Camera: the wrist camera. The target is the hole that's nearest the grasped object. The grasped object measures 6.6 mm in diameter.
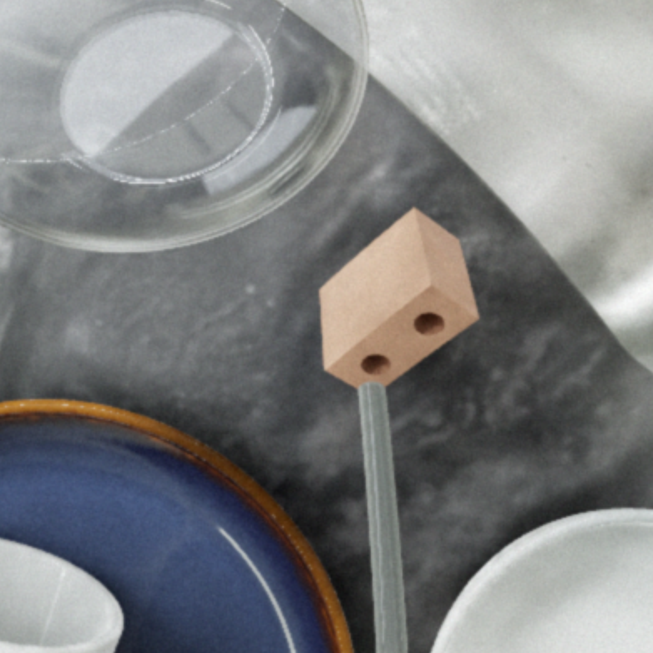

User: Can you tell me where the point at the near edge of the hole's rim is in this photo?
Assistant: (374, 354)
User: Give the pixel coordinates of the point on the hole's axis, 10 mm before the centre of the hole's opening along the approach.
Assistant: (378, 391)
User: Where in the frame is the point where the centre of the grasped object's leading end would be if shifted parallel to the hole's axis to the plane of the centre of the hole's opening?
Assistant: (371, 381)
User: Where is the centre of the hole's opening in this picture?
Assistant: (375, 364)
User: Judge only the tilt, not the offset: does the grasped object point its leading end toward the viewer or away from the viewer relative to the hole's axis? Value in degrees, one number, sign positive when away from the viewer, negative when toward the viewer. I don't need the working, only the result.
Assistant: -6
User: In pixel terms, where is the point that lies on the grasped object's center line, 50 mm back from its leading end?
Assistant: (386, 556)
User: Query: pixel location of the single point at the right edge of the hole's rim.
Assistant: (390, 364)
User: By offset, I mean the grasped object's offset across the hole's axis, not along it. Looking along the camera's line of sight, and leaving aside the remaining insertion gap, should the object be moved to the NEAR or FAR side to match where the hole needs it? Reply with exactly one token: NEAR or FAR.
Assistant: NEAR
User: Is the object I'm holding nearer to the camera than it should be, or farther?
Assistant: It's farther than it should be.
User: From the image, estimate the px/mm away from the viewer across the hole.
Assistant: 2.9
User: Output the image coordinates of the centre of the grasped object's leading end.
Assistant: (371, 389)
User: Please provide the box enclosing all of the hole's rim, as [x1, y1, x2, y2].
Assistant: [360, 354, 390, 375]
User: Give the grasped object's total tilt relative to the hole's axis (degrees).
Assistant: 6°
